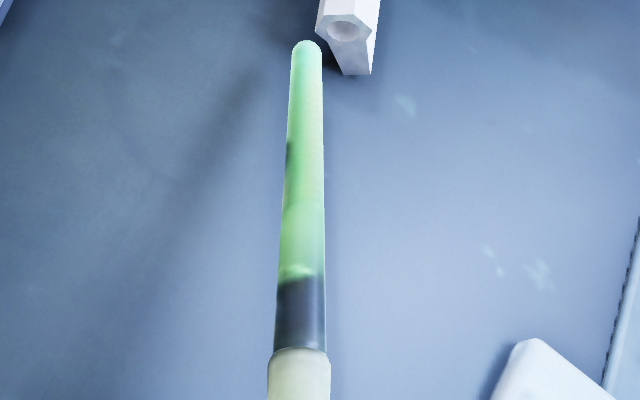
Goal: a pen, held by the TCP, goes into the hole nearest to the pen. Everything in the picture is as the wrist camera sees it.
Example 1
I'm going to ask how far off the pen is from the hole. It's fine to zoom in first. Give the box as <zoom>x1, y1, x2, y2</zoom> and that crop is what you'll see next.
<zoom>210, 0, 380, 170</zoom>
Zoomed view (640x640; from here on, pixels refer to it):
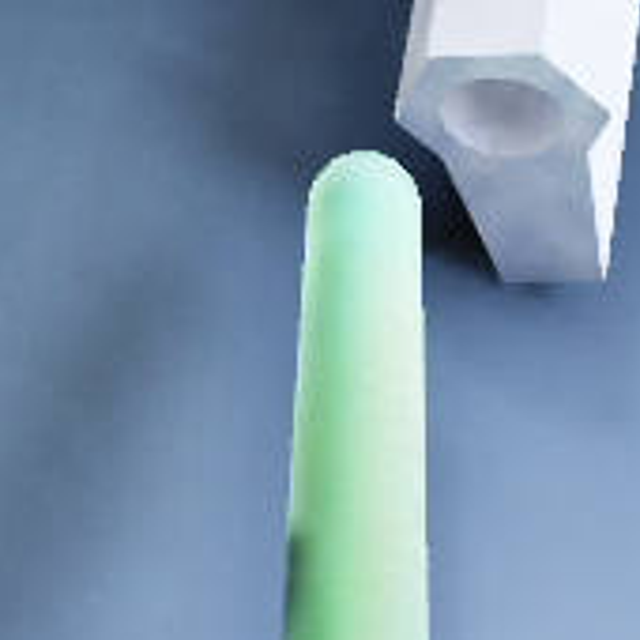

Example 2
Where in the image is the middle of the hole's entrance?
[503, 118]

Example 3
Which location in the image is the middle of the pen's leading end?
[364, 184]

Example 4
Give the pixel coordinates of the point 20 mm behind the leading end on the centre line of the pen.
[360, 373]

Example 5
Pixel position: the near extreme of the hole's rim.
[511, 78]

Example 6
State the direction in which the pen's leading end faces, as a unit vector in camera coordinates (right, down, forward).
[0.00, -0.77, 0.64]

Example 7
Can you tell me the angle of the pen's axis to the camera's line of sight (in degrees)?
38

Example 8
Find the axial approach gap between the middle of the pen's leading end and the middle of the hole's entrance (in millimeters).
7.5

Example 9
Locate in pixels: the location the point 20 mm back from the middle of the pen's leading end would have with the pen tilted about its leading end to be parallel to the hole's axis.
[322, 424]

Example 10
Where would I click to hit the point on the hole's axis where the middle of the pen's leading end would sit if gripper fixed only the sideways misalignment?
[490, 203]

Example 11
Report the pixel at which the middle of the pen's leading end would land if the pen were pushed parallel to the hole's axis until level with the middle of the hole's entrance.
[379, 99]

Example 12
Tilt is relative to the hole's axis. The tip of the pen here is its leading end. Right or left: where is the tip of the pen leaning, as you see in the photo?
left

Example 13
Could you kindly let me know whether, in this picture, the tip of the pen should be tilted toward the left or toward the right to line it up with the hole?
The tip should be tilted toward the right.

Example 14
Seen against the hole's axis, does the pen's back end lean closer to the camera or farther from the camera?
closer

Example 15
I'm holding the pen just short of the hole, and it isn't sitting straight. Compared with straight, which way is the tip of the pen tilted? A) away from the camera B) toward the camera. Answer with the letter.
A

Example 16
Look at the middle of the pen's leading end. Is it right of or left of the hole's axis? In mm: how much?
9.1 mm left
